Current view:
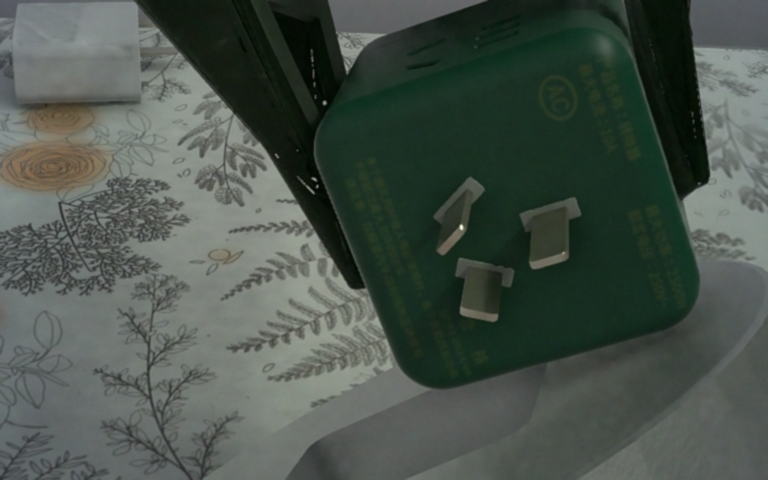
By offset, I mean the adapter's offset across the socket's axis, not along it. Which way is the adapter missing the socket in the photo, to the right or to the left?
It's missing it to the right.
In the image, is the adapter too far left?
No
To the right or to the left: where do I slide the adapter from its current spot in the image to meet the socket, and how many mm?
To the left, 38 mm
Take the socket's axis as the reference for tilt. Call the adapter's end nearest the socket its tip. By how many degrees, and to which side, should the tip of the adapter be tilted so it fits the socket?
5° to the right
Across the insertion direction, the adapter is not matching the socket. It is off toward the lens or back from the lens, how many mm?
Back from the lens, 8 mm.
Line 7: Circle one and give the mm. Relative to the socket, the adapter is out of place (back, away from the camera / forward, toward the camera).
Back, away from the camera, 8 mm
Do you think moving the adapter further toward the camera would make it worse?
No
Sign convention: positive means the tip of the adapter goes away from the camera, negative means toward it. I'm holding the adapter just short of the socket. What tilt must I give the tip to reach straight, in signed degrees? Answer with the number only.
-13
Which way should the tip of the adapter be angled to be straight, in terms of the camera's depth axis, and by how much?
Toward the camera, 13°
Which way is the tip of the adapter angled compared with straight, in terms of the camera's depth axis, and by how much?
Away from the camera, 13°
